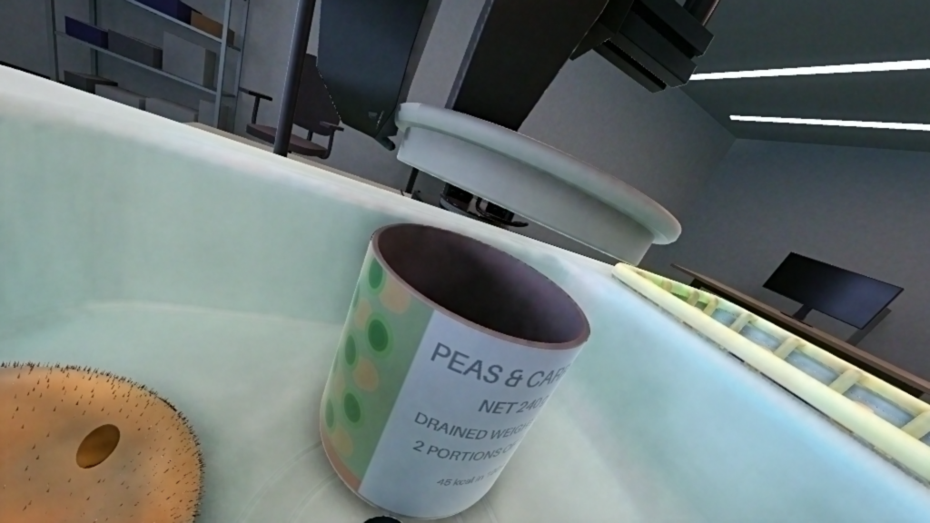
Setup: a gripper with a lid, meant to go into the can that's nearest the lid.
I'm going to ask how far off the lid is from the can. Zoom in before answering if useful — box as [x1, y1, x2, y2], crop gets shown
[240, 40, 680, 480]
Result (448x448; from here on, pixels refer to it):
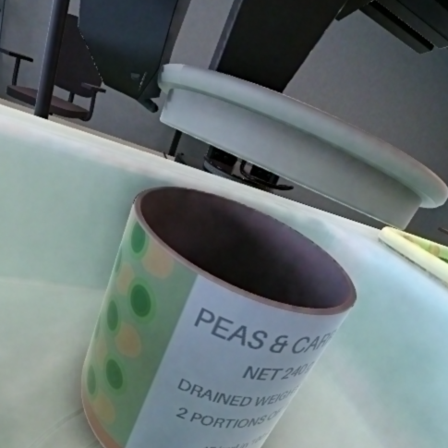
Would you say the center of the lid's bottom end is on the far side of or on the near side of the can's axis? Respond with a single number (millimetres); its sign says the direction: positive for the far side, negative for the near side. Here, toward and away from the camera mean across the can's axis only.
-5.6
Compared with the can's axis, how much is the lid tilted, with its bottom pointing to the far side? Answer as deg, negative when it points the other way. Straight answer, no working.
-6
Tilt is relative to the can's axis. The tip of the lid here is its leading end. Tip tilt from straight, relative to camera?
6° toward the camera.
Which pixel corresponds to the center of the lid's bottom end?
(276, 174)
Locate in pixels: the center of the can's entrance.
(248, 234)
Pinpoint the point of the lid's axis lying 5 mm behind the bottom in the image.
(286, 154)
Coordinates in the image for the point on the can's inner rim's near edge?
(226, 281)
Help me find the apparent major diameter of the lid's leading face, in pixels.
267 px
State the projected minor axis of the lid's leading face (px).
5 px
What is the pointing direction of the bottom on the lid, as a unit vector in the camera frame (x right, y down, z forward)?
[-0.40, 0.89, 0.22]
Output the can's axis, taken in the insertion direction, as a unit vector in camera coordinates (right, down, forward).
[-0.38, 0.87, 0.32]
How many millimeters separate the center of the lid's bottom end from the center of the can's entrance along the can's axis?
18.6 mm
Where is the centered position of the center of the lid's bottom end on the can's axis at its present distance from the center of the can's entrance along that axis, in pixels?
(277, 172)
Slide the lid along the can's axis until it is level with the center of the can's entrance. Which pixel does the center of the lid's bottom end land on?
(246, 240)
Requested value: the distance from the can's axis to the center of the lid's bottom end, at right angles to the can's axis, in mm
5.6 mm
